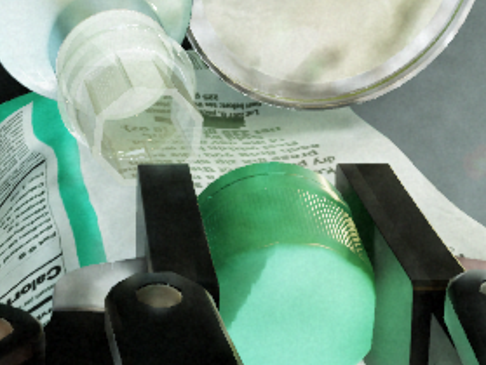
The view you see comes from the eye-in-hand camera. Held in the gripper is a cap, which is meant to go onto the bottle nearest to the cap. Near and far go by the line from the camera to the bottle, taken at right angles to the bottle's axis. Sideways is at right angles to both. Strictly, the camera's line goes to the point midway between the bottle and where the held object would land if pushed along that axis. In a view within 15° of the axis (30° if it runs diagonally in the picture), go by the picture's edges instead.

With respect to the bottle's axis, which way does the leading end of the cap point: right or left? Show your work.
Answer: Leading end at [267, 235]
10 mm back along its center line: [278, 275]
If it were straight, that would be at [288, 273]
The difference has a component of 10.6 px left
At about 7.33 px/mm, that's 10.6 / 7.33 = 1.4 mm
Its tail end leans asin(1.4 / 10) = 8° that way, so its leading end points right
Final answer: right
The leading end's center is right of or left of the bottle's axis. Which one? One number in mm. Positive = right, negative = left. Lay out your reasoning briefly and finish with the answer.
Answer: Leading end at [267, 235], bottle at [147, 137]
Gap along the axis ≈ 35.7 mm
Pushed straight on, it lands at [206, 127]
Its miss has a component of 57.0 px right
Scale that way ≈ 5.76 px/mm
Offset = 57.0 / 5.76 = 9.9 mm
Final answer: +9.9
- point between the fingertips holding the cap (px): [262, 226]
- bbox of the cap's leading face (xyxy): [182, 160, 351, 305]
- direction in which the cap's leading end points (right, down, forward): [0.01, -0.37, 0.93]
